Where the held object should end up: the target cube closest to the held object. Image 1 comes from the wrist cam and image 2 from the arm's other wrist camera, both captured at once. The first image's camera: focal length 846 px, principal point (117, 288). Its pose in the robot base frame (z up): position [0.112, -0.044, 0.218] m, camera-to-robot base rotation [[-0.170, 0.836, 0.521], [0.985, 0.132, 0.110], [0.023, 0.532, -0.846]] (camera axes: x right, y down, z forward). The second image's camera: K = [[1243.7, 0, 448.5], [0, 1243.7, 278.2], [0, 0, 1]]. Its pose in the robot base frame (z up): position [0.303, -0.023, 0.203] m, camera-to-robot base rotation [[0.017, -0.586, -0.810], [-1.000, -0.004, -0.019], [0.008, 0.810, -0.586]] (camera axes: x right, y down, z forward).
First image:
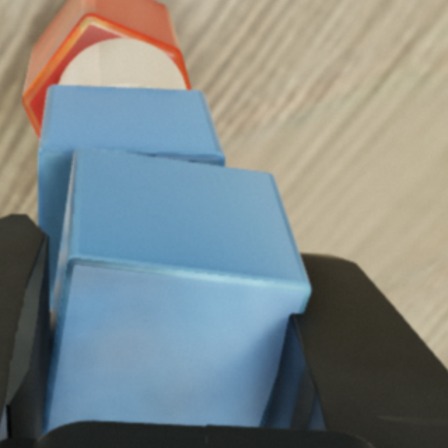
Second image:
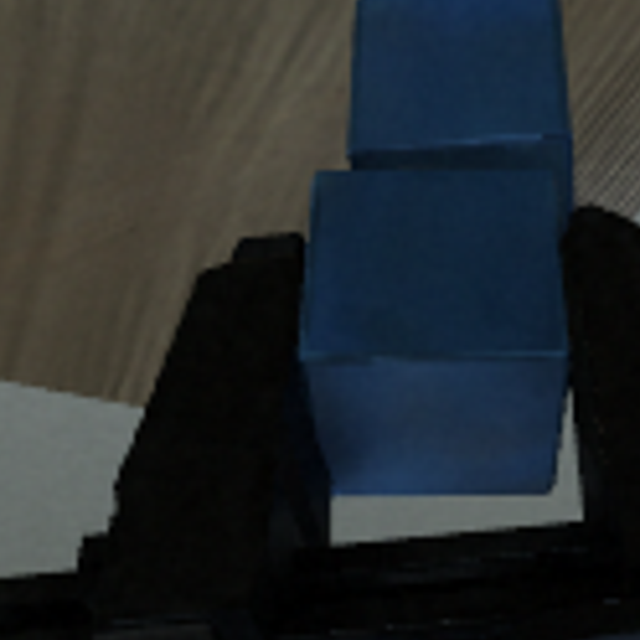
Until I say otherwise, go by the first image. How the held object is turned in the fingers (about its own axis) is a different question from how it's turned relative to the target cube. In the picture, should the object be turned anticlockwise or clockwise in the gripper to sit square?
anticlockwise
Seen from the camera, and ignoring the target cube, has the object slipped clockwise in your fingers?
Yes
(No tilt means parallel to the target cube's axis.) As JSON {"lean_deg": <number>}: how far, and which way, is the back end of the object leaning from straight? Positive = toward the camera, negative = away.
{"lean_deg": -3.6}
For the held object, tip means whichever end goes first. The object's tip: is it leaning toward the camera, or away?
toward
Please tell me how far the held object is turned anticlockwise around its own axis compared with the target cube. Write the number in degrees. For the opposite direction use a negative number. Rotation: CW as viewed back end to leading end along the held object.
-6.4
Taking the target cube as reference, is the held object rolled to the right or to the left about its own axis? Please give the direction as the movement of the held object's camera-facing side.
right
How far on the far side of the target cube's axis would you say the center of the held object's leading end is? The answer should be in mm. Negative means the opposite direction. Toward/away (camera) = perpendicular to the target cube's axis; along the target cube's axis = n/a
-0.2
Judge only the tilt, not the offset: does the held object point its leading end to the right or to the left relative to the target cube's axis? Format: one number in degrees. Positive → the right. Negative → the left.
1.2
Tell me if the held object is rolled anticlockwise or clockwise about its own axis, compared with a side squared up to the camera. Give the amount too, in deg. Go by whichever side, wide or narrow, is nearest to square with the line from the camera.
15.0° clockwise
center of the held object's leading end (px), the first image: (158, 244)
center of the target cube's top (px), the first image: (127, 237)
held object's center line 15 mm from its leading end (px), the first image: (163, 302)
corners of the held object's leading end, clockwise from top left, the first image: (75, 142), (278, 171), (229, 331), (50, 309)
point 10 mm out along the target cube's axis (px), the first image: (129, 269)
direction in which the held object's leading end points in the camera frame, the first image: [-0.01, -0.59, 0.81]
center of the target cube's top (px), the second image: (468, 218)
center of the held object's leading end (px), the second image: (434, 247)
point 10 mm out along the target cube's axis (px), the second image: (469, 279)
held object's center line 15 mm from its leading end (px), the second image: (435, 338)
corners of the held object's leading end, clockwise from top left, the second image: (311, 166), (556, 165), (541, 317), (329, 318)
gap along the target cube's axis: 3.7 mm
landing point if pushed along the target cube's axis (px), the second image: (434, 225)
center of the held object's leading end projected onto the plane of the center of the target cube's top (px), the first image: (156, 232)
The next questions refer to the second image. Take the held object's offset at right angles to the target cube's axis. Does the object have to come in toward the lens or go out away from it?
in
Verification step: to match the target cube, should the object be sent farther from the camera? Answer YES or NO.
NO
